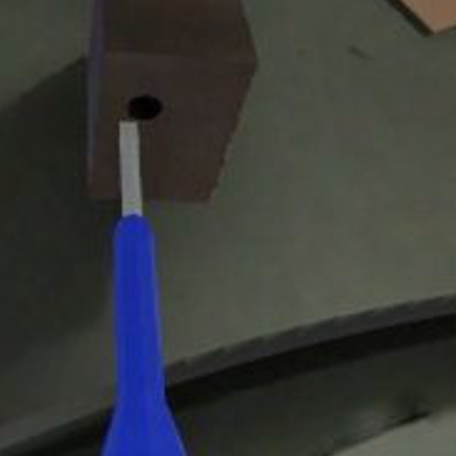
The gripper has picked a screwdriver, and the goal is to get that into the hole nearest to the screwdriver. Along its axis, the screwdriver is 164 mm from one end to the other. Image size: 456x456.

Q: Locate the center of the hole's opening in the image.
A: (144, 108)

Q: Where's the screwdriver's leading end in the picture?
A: (128, 122)

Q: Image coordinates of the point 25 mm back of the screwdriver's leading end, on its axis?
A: (132, 214)

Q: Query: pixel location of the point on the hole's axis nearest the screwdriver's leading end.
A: (145, 129)

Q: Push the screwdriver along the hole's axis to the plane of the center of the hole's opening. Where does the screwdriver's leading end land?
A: (126, 101)

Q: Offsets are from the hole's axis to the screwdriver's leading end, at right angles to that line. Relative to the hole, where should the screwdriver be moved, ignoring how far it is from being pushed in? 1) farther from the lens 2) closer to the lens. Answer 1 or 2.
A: 1

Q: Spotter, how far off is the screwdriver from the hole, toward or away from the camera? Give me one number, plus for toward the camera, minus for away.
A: +2.1 mm

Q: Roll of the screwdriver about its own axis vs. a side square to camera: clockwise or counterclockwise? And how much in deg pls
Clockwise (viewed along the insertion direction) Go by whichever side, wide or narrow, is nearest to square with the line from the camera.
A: 7.8° clockwise

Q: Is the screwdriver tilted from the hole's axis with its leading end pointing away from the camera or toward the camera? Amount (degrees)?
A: 0.5° away
